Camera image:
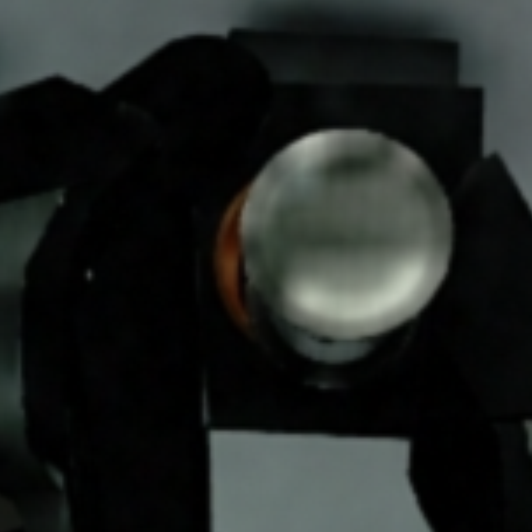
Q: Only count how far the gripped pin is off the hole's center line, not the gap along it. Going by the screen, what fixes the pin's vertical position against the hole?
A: Bring it higher
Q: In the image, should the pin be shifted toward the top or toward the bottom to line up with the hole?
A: Toward the top
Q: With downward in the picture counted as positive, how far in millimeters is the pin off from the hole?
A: +4.8 mm
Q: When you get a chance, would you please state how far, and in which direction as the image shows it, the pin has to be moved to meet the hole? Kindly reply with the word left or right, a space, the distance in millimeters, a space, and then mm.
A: left 1.7 mm
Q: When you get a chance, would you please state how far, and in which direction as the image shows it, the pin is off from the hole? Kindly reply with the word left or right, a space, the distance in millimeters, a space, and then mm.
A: right 1.7 mm
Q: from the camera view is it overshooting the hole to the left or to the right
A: to the right
